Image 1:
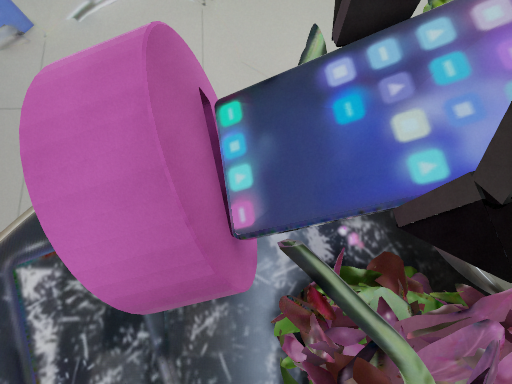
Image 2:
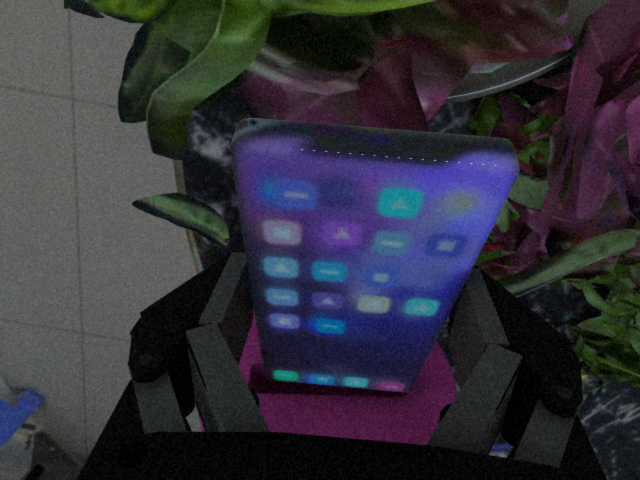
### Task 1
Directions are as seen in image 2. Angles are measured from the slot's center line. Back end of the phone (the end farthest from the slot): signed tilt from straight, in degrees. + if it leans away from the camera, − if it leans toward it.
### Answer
-11.4°
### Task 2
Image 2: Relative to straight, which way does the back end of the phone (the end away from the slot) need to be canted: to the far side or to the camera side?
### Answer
Far side
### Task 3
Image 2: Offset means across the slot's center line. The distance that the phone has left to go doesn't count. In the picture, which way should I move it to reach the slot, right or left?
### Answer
left
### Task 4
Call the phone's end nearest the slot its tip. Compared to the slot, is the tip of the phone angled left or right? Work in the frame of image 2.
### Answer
Left.
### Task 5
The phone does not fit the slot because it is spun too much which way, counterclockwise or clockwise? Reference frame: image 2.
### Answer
clockwise
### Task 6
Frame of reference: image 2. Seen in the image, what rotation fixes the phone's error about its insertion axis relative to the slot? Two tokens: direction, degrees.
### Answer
anticlockwise 2.3
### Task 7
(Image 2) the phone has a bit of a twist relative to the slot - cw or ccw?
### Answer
cw
